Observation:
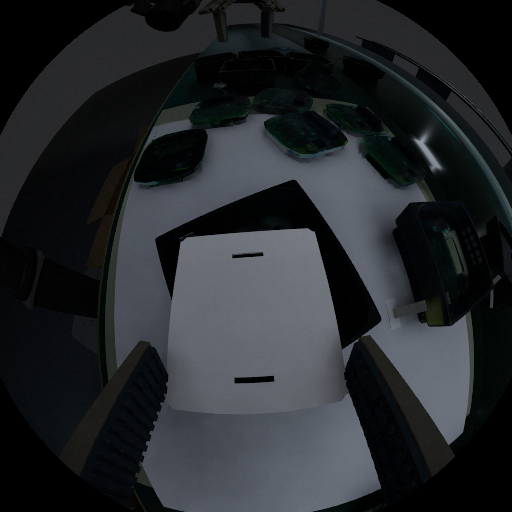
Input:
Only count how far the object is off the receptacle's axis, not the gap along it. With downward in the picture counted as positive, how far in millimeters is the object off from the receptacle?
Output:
+15.1 mm
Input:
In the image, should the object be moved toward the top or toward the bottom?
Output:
Top
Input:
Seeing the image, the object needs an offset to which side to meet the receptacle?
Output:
The right
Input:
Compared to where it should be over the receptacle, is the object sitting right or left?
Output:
left
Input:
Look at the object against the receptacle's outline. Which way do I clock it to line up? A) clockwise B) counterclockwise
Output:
B
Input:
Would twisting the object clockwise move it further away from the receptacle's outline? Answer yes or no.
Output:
Yes
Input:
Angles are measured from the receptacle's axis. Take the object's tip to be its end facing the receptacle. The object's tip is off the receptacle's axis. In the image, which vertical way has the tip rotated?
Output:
Down
